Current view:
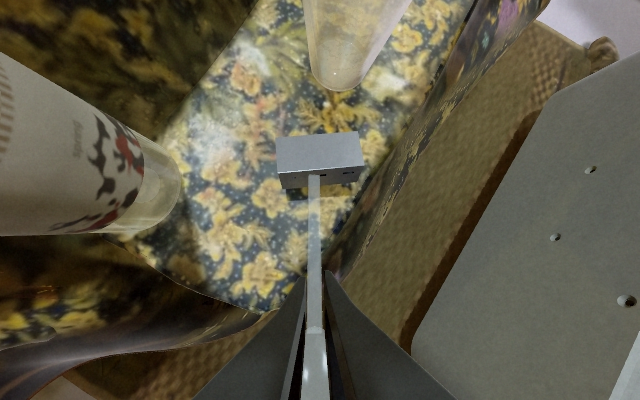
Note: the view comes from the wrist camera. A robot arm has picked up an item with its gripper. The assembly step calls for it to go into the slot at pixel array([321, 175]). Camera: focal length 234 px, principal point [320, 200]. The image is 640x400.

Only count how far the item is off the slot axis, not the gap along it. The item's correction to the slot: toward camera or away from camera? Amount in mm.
Away from camera, 7.7 mm.
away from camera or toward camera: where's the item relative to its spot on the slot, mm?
toward camera, 7.7 mm
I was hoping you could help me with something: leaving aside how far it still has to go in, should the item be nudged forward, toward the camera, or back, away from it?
back
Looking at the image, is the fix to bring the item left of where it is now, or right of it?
The fix is to bring it right.
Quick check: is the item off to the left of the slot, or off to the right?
It's off to the left.
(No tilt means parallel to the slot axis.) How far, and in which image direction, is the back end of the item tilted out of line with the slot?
5° to the left
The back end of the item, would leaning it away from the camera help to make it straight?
Yes
